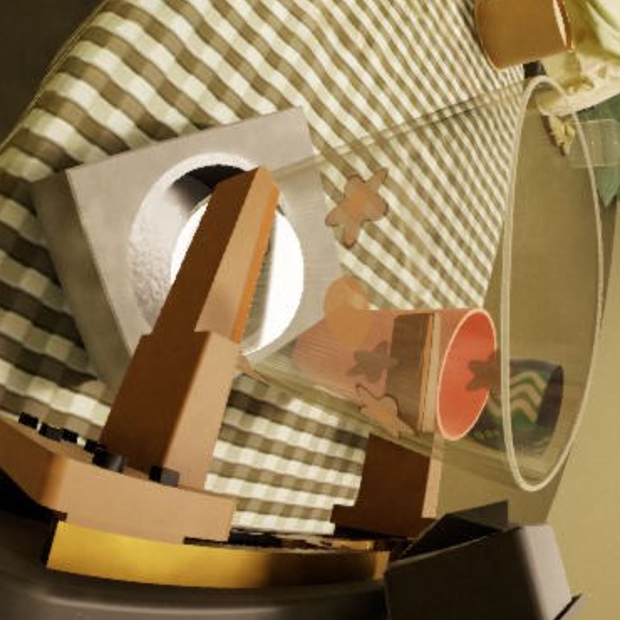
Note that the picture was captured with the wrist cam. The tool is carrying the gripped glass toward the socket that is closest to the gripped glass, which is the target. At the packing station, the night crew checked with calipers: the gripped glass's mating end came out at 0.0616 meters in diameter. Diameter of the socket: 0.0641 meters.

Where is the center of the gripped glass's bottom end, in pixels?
(240, 274)
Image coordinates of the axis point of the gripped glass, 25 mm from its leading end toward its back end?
(296, 277)
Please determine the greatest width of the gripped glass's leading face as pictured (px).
169
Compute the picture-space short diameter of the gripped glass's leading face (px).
135
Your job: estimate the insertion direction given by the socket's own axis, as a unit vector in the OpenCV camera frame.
[-0.65, 0.02, 0.76]
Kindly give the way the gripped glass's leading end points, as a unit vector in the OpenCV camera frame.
[-0.66, 0.06, 0.75]
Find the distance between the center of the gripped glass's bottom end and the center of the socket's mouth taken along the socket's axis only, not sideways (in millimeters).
17.0
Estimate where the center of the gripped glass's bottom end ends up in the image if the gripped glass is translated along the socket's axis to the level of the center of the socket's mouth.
(210, 269)
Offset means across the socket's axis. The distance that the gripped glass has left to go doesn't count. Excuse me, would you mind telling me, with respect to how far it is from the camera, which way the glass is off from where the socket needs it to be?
Too near the camera
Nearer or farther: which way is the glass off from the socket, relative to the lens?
Nearer
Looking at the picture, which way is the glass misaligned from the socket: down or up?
Down
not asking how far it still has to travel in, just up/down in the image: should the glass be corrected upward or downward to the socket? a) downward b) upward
b
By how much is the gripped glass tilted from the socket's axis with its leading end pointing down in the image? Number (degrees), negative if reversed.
3
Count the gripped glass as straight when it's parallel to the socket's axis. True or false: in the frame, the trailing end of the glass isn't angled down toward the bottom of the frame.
True
